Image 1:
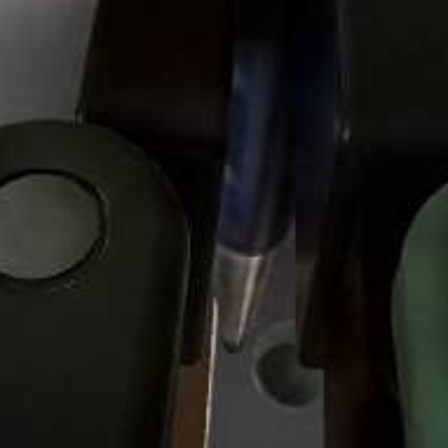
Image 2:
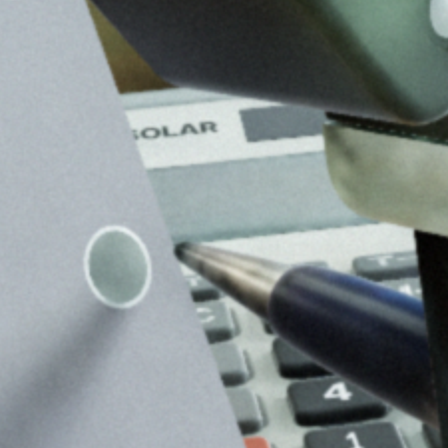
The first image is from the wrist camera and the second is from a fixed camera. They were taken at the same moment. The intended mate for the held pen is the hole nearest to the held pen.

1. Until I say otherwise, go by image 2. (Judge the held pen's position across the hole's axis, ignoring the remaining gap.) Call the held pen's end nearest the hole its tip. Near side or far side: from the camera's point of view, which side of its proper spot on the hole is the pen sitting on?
Far side
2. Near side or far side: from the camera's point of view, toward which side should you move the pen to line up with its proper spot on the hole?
Near side
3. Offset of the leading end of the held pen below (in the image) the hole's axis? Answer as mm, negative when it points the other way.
-0.2
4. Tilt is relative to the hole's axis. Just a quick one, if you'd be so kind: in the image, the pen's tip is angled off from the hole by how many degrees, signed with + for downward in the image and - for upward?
-28°
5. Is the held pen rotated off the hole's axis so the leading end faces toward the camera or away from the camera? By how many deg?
Toward, 1°
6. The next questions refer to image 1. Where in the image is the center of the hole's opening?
(294, 364)
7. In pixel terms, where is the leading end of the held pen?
(231, 350)
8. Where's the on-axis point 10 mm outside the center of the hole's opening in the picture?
(300, 345)
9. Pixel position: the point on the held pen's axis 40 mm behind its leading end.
(273, 24)
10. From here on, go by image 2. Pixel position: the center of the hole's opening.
(118, 266)
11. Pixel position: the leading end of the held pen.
(177, 248)
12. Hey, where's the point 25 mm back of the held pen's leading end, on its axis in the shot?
(348, 325)
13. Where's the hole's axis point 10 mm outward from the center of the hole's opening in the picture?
(176, 250)
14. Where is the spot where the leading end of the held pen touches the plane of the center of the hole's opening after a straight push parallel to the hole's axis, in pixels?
(163, 252)
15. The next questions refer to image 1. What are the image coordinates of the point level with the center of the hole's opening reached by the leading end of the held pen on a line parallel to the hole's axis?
(231, 354)
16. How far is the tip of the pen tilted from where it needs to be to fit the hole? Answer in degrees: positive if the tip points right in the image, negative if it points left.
-4°
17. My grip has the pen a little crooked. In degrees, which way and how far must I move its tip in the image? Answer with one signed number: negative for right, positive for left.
-4°
